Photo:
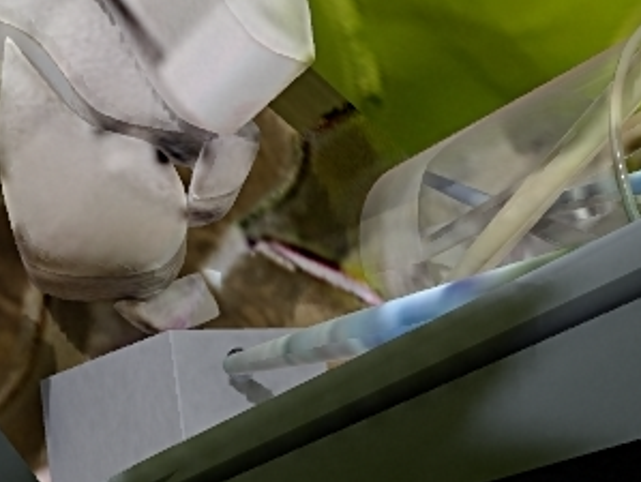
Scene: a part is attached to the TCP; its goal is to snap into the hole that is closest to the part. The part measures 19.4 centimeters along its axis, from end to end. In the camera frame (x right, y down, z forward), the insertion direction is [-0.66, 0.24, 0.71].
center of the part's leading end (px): (232, 365)
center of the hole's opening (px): (240, 365)
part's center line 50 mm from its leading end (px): (354, 336)
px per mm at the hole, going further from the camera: 4.6
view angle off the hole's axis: 37 degrees
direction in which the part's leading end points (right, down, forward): [-0.44, 0.13, 0.89]
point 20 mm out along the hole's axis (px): (310, 341)
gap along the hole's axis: 3 mm
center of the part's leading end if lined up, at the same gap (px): (251, 361)
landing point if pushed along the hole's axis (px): (221, 369)

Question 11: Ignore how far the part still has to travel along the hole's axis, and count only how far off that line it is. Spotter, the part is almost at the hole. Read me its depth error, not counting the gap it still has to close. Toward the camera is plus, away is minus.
+4 mm

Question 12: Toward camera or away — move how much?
4 mm away from the camera.

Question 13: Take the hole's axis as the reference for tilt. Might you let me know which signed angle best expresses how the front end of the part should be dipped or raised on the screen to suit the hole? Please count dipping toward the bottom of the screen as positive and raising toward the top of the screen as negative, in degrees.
+2°

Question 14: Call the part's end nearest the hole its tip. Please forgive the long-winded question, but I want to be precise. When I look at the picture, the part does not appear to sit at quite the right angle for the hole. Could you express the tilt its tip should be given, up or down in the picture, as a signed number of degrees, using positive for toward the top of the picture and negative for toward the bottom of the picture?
-2°

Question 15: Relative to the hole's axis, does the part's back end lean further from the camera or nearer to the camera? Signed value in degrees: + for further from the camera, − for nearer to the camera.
-17

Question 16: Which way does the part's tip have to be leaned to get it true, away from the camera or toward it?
Toward
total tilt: 17 degrees
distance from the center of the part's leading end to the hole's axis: 4 mm
